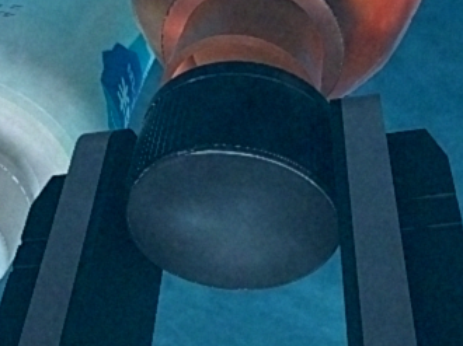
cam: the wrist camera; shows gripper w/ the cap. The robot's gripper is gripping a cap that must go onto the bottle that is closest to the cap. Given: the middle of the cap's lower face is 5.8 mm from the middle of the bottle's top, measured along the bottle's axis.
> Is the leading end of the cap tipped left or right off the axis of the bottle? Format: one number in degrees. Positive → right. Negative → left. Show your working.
Leading end at (241, 140)
10 mm back along its center line: (236, 189)
If it were straight, that would be at (231, 183)
The difference has a component of 6.2 px right
At about 7.21 px/mm, that's 6.2 / 7.21 = 0.9 mm
Its rear end leans asin(0.9 / 10) = 5° that way, so its leading end points left
Answer: -5

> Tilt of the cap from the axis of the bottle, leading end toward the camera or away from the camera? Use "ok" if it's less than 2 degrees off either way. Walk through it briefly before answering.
Leading end at (241, 140)
10 mm back along its center line: (236, 189)
If it were straight, that would be at (231, 183)
The difference has a component of 4.5 px away from the camera
At about 5.36 px/mm, that's 4.5 / 5.36 = 0.8 mm
Its rear end leans asin(0.8 / 10) = 5° that way, so its leading end points toward the camera
Answer: Toward

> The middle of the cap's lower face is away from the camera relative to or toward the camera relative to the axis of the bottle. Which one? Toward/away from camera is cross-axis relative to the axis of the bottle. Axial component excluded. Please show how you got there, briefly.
Leading end at (241, 140), bottle at (237, 105)
Gap along the axis ≈ 5.8 mm
Pushed straight on, it lands at (246, 117)
Its miss has a component of 9.6 px away from the camera
Scale that way ≈ 5.17 px/mm
Offset = 9.6 / 5.17 = 1.9 mm
Answer: Away

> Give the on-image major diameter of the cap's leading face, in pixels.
200 px

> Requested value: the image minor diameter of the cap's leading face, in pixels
145 px

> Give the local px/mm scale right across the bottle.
6.4
